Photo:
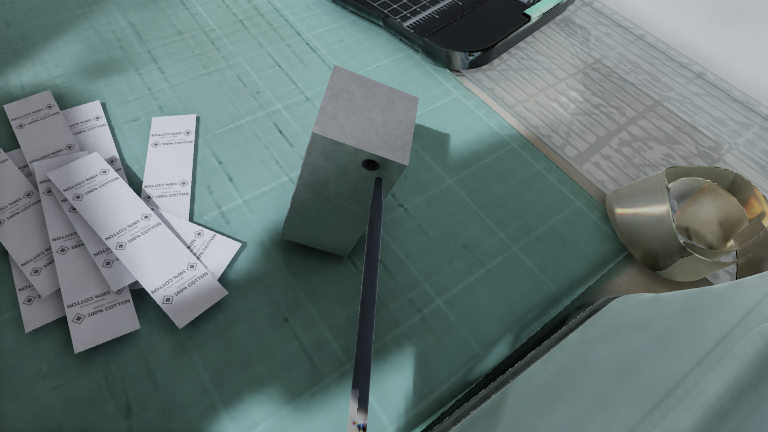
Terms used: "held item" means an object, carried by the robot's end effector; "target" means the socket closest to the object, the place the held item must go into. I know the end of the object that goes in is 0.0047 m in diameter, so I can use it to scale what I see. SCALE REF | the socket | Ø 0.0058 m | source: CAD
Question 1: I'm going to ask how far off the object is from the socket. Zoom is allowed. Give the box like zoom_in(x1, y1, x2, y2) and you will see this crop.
zoom_in(320, 120, 440, 240)
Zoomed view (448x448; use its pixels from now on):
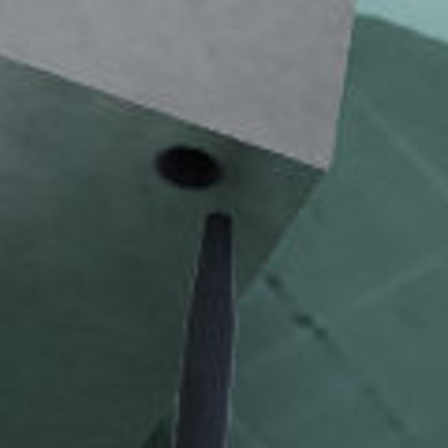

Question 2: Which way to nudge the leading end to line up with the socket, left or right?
left

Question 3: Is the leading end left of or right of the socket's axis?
right

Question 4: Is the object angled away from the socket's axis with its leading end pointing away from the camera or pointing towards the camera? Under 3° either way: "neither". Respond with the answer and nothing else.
neither

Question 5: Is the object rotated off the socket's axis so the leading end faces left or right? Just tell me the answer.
left

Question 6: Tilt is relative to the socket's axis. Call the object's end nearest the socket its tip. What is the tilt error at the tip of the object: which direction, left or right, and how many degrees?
Left, 5°

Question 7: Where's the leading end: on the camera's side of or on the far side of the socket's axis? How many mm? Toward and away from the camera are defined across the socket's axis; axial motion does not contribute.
far side, 3 mm

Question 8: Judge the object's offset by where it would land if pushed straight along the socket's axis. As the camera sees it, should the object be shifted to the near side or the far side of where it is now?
the near side

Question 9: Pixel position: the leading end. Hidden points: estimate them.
x=219, y=220

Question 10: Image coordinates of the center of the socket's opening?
x=188, y=168

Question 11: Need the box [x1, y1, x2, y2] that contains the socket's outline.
[156, 147, 219, 188]

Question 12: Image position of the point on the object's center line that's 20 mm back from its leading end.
x=203, y=409

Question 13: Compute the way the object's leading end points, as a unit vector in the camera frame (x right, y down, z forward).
[0.06, -0.85, 0.52]

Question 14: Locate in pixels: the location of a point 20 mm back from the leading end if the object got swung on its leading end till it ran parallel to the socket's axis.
x=181, y=404

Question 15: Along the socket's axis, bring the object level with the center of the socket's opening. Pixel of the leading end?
x=223, y=198
